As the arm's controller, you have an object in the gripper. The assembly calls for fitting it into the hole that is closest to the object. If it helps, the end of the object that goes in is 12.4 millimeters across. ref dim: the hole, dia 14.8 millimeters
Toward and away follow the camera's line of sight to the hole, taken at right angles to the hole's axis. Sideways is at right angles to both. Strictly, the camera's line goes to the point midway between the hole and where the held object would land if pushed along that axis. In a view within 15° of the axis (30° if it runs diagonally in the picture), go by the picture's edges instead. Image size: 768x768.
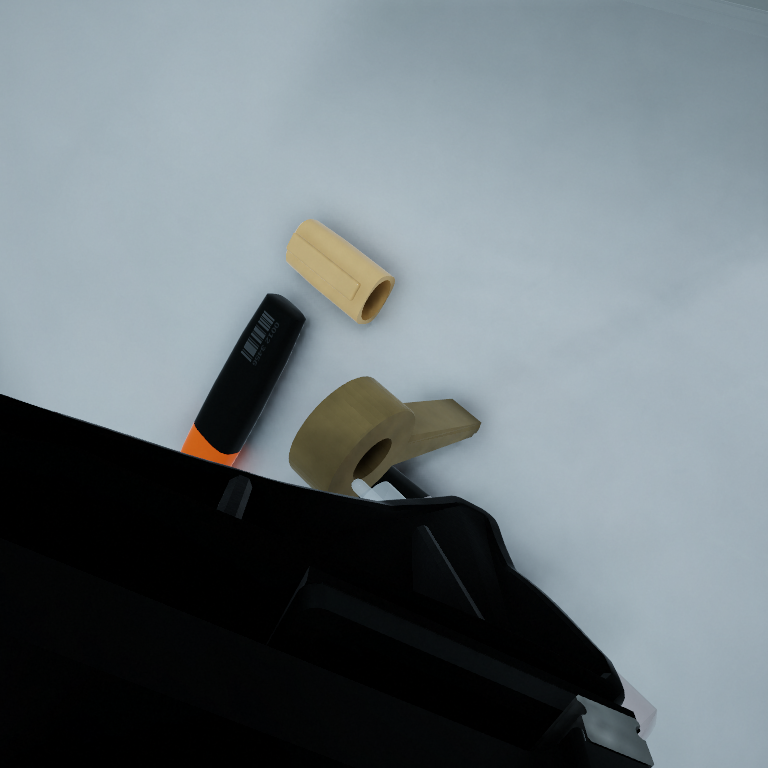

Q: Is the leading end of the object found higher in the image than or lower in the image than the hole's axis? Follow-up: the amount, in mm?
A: 8 mm lower
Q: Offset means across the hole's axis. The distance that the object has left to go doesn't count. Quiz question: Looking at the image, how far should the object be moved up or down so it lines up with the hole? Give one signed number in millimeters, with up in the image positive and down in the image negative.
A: +8 mm
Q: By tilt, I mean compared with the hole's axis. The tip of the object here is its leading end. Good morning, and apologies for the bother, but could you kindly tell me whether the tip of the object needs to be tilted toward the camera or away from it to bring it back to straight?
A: Toward
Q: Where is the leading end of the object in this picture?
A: (353, 481)
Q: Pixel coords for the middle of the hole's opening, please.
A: (372, 459)
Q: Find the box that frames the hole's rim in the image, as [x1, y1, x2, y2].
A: [353, 438, 391, 479]
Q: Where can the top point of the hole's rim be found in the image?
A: (391, 439)
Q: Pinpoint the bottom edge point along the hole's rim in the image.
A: (354, 479)
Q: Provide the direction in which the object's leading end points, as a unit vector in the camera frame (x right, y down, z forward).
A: [-0.68, -0.58, 0.45]
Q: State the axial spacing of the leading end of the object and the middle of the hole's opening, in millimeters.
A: 0
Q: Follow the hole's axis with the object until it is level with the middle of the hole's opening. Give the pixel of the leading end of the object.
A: (352, 480)
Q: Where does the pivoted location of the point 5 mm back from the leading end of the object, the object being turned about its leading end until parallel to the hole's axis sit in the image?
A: (366, 493)
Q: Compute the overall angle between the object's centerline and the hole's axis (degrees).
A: 4
